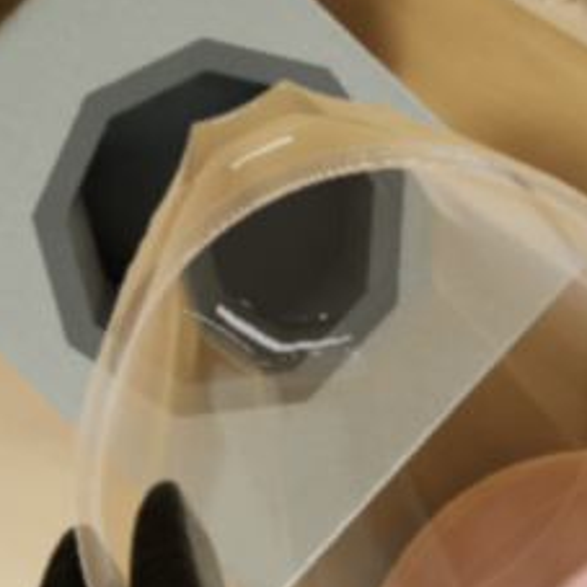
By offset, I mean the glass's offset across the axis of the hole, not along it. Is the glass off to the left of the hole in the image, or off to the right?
It's off to the right.

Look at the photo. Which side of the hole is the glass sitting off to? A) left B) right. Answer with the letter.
B

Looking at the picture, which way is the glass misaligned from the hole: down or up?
Up
